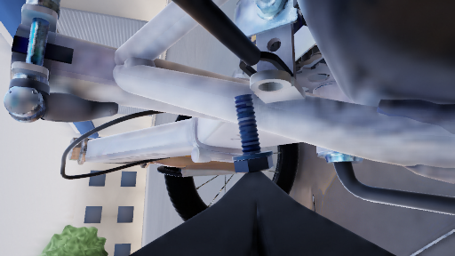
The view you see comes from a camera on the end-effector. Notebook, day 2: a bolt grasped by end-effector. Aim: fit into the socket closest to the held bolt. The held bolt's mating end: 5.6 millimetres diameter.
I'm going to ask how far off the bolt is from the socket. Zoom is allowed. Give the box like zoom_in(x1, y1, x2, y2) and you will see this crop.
zoom_in(160, 50, 300, 190)
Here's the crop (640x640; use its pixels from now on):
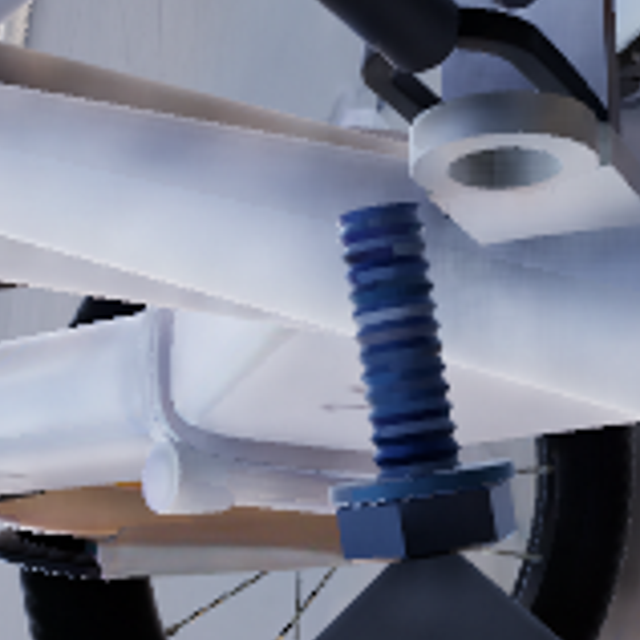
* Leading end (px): (378, 212)
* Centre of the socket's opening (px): (503, 169)
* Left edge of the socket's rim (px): (447, 170)
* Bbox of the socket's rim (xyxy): [447, 147, 560, 189]
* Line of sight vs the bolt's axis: 80.6 degrees
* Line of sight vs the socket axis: 68.2 degrees
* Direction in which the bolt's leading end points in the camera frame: [-0.15, -0.99, 0.06]
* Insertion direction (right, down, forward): [0.02, -0.97, 0.24]
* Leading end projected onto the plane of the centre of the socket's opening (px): (378, 174)
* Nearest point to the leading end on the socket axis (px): (504, 207)
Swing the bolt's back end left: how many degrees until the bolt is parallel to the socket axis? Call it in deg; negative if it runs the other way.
+9.2
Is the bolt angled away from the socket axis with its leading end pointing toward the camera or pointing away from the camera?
Toward
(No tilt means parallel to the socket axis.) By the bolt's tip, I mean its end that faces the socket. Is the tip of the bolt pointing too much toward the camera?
Yes
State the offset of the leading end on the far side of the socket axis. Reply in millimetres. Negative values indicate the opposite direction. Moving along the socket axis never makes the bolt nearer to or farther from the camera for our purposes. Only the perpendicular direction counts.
+0.6
